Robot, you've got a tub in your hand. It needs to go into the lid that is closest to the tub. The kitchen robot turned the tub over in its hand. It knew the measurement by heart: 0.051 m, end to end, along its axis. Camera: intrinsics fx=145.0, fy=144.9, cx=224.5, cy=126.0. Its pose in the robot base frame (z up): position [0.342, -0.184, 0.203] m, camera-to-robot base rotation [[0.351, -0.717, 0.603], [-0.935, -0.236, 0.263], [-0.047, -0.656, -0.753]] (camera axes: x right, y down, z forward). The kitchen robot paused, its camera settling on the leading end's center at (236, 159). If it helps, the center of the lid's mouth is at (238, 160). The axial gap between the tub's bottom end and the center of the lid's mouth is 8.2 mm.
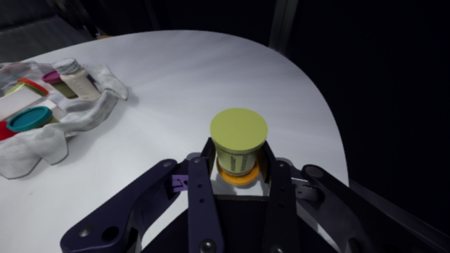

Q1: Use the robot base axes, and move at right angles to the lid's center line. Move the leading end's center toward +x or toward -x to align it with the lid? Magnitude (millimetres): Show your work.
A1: Move to the right ≈ 2.5 mm, along [0.27, -0.96, 0.00]
Move away from the viewer ≈ 3.2 mm, along [0.96, 0.27, 0.00]
x: 2.5 × 0.27 + 3.2 × 0.96 = 3.7 mm
=> 3.7 mm +x
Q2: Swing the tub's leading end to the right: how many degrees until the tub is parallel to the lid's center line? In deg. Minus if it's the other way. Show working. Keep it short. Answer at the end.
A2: Leading end at (236, 159)
50 mm back along its center line: (238, 127)
If it were straight, that would be at (237, 128)
The difference has a component of 1.0 px to the right
At about 1.25 px/mm, that's 1.0 / 1.25 = 0.8 mm
Its top leans asin(0.8 / 50) = 1° that way, so its leading end points to the left
=> 1
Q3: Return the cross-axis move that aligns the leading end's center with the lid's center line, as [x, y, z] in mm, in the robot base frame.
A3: [3.8, -1.6, 0.0]
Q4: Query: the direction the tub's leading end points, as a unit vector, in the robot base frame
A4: [-0.04, 0.01, -1.00]
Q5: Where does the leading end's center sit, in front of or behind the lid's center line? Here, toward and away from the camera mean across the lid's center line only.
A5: in front
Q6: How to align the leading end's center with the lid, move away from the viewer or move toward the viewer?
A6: away
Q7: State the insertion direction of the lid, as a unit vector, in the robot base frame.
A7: [0.00, 0.00, -1.00]
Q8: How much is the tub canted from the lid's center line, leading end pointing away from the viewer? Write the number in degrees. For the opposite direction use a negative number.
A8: -2
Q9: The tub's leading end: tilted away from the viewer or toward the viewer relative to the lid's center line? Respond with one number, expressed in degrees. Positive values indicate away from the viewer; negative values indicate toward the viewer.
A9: -2
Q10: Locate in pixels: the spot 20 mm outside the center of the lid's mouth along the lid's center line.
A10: (239, 150)
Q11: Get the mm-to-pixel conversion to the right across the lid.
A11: 0.9
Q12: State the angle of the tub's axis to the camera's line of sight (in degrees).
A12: 30
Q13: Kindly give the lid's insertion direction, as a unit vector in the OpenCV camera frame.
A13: [0.05, 0.66, 0.75]
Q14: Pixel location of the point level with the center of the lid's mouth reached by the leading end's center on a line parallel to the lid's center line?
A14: (236, 162)
